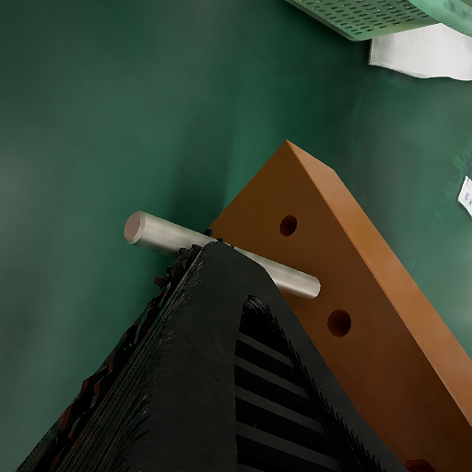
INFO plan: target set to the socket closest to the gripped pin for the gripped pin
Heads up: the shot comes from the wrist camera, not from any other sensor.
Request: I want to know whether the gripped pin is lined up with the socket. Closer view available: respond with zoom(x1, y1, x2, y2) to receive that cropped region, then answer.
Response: zoom(230, 210, 390, 370)
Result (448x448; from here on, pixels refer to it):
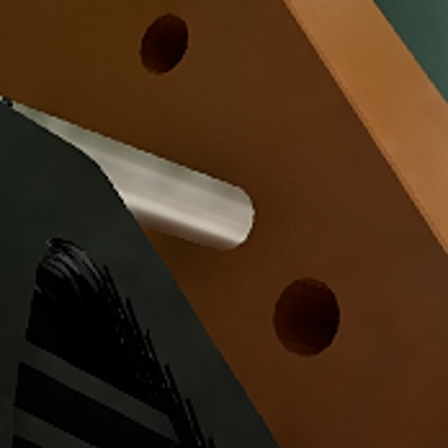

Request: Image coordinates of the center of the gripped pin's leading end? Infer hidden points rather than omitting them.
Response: (229, 219)

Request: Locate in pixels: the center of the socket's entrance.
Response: (305, 317)

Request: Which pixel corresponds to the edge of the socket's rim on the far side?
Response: (274, 306)

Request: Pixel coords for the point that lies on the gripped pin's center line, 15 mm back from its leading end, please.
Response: (130, 184)

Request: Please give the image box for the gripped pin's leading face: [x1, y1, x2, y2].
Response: [201, 187, 257, 251]

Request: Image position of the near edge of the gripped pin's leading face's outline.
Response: (256, 226)

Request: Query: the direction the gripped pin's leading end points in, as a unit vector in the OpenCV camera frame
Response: [0.69, 0.28, 0.67]

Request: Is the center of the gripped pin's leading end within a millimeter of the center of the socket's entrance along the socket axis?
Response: No

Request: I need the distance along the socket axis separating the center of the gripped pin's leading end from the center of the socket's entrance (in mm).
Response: 16.0 mm

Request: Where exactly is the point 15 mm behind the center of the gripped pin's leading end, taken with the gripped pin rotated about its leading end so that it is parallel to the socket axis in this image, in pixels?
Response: (120, 182)

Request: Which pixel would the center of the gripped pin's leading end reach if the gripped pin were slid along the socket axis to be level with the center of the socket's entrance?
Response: (326, 251)

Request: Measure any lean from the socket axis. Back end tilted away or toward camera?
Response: toward

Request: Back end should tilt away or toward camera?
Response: away

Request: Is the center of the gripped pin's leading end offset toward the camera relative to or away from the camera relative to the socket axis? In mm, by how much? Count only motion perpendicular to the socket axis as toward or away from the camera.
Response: Toward, 0.4 mm

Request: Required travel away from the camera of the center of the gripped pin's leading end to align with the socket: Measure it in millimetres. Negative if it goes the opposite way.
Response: 0.4
